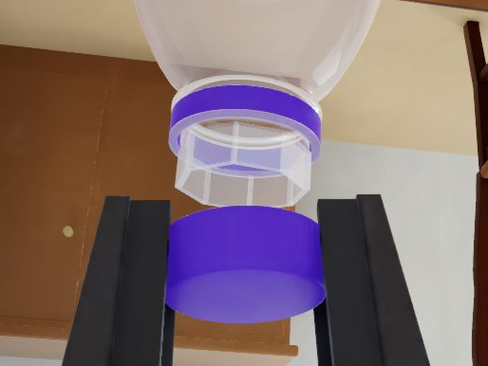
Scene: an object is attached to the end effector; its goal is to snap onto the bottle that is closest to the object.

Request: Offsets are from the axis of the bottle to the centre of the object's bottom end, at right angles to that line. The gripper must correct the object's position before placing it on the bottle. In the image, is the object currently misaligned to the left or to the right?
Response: To the right
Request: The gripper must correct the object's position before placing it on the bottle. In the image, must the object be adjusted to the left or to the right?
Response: To the left
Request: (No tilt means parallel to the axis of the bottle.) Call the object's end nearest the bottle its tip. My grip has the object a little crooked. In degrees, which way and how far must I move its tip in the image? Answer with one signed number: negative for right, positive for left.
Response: -4°
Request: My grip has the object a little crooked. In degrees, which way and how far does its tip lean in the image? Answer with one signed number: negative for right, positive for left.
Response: 4°
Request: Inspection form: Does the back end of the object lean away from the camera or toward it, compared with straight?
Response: The back end leans 8° toward the camera.
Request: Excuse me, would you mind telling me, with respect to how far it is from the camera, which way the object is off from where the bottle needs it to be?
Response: Too far from the camera
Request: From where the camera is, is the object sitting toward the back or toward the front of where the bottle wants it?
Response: back
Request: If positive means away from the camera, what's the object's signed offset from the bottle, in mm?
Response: +0.9 mm
